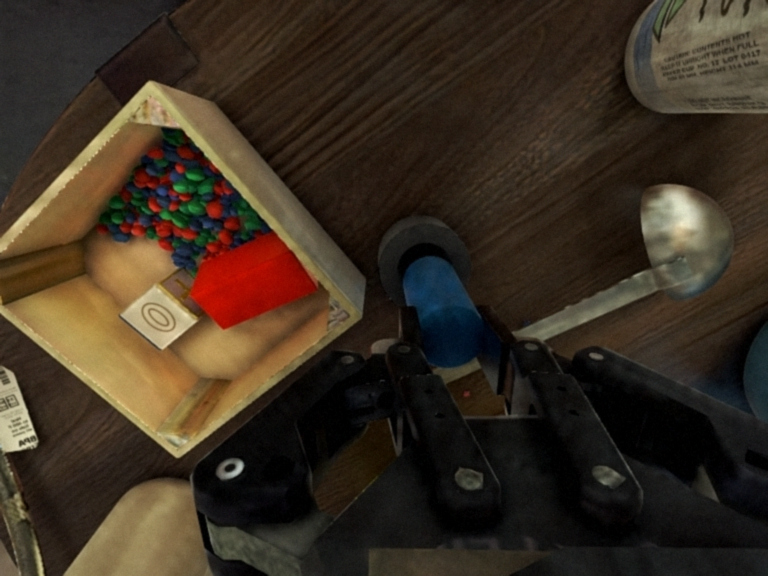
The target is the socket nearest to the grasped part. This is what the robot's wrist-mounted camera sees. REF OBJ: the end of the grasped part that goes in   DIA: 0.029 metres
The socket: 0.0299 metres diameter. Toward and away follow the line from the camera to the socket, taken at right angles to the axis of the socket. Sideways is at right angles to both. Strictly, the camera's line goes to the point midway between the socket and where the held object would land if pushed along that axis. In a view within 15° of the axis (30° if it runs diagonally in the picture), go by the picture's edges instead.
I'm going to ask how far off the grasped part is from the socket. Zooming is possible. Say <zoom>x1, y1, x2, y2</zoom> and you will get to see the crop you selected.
<zoom>360, 200, 520, 360</zoom>
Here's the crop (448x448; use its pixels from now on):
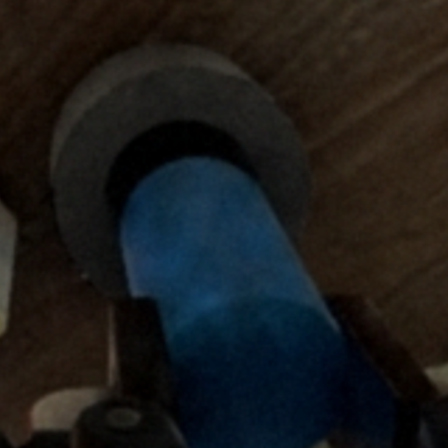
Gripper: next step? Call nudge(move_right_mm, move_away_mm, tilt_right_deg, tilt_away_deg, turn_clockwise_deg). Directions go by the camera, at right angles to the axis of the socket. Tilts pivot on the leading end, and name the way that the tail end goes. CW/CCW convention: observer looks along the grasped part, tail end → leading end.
nudge(-0.1, -6.2, 1, -5, 0)
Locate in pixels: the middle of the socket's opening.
(181, 197)
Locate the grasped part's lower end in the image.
(194, 227)
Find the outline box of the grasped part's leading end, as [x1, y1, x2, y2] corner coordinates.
[120, 156, 268, 294]
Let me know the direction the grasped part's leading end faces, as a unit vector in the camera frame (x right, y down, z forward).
[-0.03, -0.40, 0.92]
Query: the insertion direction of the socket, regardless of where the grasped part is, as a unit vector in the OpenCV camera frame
[-0.01, -0.32, 0.95]
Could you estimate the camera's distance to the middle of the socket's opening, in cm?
20.9 cm
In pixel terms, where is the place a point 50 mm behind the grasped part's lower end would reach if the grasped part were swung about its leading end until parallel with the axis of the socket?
(236, 328)
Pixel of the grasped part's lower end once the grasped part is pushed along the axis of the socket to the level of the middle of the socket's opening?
(193, 224)
